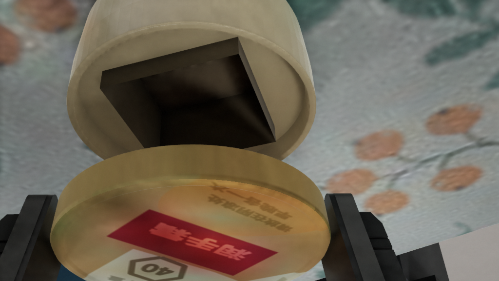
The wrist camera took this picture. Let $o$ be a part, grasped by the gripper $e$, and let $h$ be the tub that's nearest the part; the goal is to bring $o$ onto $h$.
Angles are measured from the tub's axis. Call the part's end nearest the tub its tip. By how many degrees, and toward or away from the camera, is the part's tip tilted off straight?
1.9 degrees, toward the camera.
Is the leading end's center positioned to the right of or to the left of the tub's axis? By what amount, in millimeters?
Right, 0.4 mm
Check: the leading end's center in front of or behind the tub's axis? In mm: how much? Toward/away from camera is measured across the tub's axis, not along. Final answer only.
Behind, 19.8 mm
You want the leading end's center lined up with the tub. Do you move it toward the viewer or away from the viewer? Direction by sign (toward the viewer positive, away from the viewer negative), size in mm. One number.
19.8
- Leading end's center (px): (193, 219)
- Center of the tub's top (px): (193, 117)
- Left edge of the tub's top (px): (66, 115)
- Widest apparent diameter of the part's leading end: 267 px
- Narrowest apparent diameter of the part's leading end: 128 px
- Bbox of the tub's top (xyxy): [68, 23, 316, 184]
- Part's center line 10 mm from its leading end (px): (193, 252)
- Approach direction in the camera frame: [-0.05, -0.79, 0.61]
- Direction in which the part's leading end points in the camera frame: [-0.05, -0.81, 0.58]
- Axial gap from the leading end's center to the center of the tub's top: 20.8 mm
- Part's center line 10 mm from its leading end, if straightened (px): (193, 251)
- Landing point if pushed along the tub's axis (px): (194, 159)
